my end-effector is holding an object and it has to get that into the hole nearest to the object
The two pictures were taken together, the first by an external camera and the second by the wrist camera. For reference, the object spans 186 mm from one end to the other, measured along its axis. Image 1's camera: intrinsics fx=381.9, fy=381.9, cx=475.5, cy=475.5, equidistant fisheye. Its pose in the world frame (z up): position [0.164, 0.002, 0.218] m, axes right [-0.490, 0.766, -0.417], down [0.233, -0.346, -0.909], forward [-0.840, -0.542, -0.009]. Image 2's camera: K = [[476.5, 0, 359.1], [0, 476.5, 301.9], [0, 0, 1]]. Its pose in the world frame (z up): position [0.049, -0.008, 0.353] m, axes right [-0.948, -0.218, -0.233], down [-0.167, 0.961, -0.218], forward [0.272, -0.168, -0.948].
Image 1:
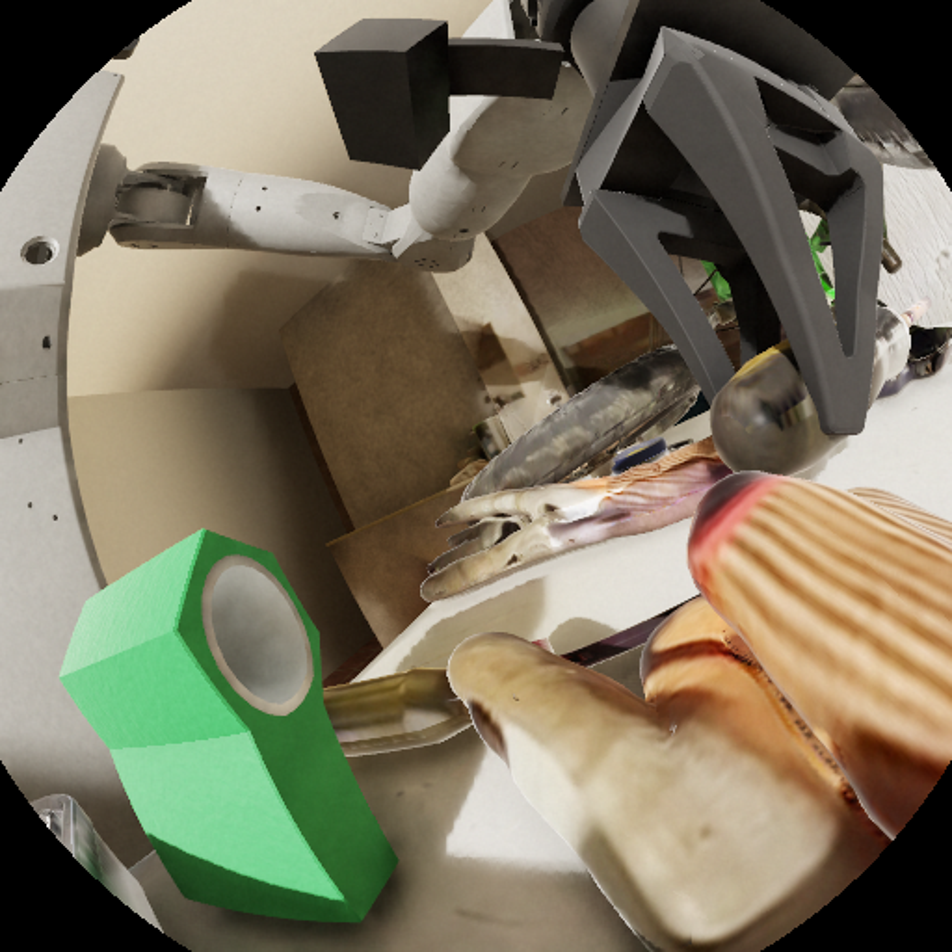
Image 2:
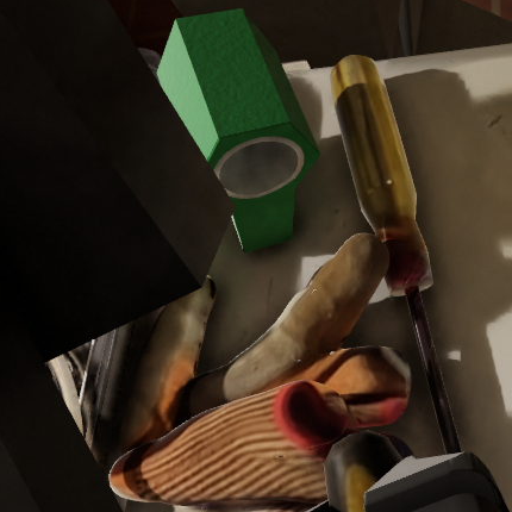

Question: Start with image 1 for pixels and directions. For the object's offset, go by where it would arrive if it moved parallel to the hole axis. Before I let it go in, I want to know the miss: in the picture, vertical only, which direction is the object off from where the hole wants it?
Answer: Down

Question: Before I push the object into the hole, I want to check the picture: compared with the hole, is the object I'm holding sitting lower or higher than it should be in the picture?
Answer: lower

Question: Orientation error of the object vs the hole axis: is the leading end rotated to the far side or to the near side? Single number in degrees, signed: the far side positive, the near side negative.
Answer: -1

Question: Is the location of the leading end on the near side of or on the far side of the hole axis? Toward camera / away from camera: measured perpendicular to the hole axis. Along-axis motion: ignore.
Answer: near side

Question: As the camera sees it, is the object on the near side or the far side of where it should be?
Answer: the near side
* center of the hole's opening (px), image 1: (263,633)
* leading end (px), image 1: (729,446)
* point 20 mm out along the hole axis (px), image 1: (343,602)
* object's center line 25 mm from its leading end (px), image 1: (793,405)
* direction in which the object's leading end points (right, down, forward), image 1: [-0.91, 0.42, -0.06]
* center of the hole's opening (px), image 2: (259,169)
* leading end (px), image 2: (349,434)
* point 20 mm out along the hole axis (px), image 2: (277,215)
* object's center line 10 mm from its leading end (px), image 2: (361,465)
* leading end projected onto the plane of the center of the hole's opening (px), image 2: (253,181)
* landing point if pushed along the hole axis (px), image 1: (264,662)
